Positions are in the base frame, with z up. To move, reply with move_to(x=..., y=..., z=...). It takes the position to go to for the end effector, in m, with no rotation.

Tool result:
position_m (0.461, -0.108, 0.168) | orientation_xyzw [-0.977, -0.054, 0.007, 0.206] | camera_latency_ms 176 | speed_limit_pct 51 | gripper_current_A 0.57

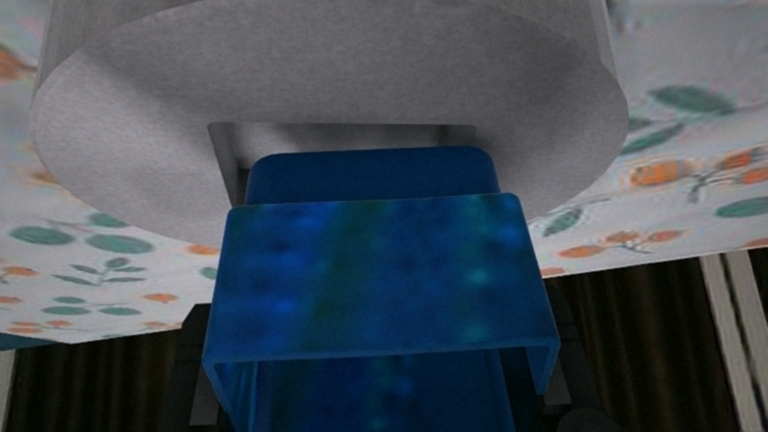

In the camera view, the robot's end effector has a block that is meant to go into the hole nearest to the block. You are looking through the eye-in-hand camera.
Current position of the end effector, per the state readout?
(0.461, -0.108, 0.168)
